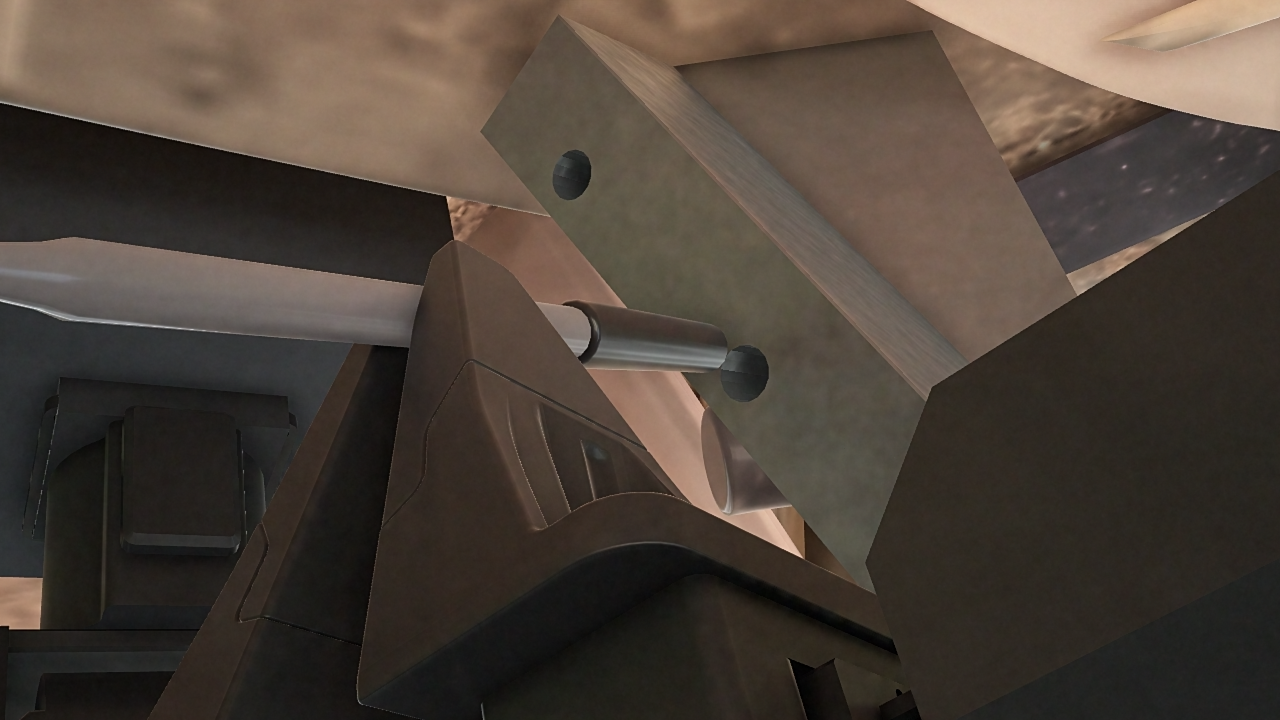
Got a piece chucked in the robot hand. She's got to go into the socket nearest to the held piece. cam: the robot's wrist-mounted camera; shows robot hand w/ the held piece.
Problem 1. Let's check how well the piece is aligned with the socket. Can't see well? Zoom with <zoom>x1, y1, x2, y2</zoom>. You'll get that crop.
<zoom>530, 230, 800, 500</zoom>
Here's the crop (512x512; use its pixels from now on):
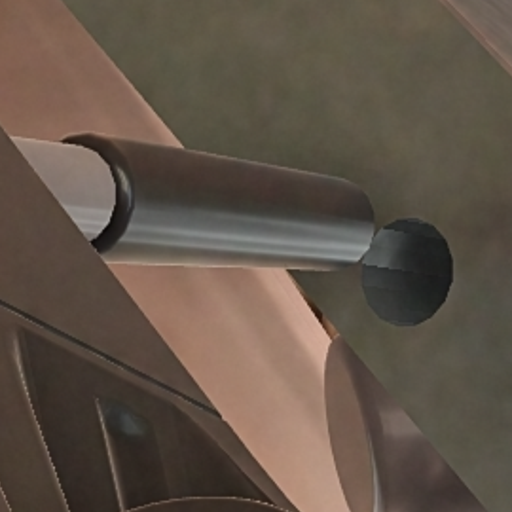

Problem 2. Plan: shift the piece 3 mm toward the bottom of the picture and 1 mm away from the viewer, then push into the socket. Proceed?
No. Swing the piece's rear end 7° away from the viewer, pivoting on its leading end. Then make that move, and slide it straight in.
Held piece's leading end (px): [340, 224]
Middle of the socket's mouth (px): [406, 272]
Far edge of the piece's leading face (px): [300, 218]
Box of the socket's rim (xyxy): [361, 217, 452, 326]
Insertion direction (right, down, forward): [0.61, 0.09, 0.79]
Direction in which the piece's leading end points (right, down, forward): [0.51, 0.04, 0.86]
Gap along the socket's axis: 13 mm
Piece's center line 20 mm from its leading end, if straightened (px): [205, 200]
